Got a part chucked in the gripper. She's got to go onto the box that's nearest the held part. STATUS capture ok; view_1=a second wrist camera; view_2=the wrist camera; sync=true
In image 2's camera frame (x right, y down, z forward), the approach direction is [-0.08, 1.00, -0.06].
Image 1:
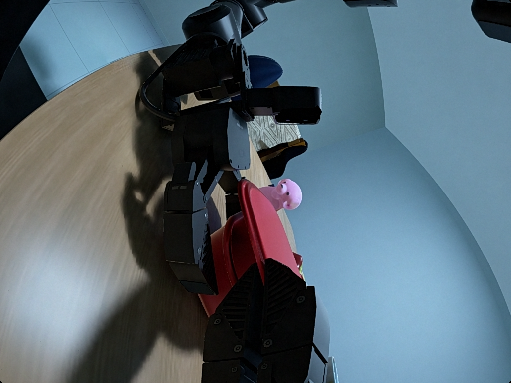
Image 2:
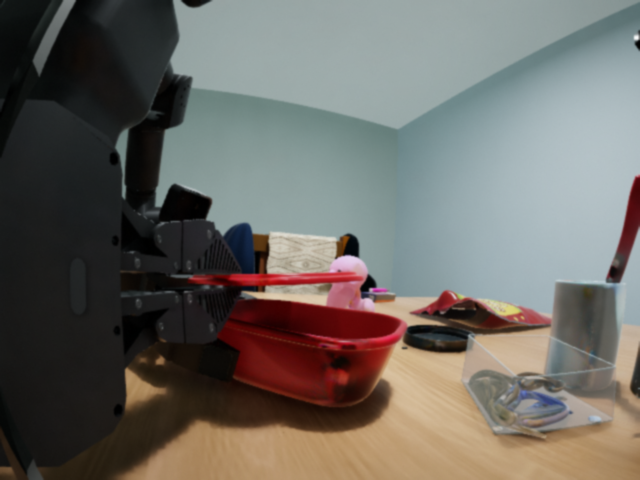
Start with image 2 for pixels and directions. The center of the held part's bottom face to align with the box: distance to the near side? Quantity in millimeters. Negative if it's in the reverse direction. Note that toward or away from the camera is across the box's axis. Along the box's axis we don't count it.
+7
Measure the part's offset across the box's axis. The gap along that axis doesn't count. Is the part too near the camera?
No
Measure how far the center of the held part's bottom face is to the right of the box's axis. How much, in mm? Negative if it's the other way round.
-32
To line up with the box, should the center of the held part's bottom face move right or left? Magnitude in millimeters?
right, 32 mm
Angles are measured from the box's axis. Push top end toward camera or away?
toward
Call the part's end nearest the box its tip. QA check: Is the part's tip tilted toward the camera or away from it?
The tip is tilted 3° toward the camera.
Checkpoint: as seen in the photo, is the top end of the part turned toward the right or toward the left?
left
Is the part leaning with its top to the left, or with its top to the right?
Top to the left
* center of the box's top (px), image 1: [264, 284]
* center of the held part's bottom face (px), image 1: [276, 255]
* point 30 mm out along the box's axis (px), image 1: [292, 278]
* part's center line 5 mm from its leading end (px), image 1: [281, 253]
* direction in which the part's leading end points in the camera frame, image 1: [-0.88, 0.42, 0.22]
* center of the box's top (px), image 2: [304, 314]
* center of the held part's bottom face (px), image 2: [267, 282]
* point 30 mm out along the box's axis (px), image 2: [307, 278]
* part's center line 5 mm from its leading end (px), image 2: [267, 276]
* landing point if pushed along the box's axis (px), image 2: [266, 310]
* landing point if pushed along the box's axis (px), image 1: [253, 261]
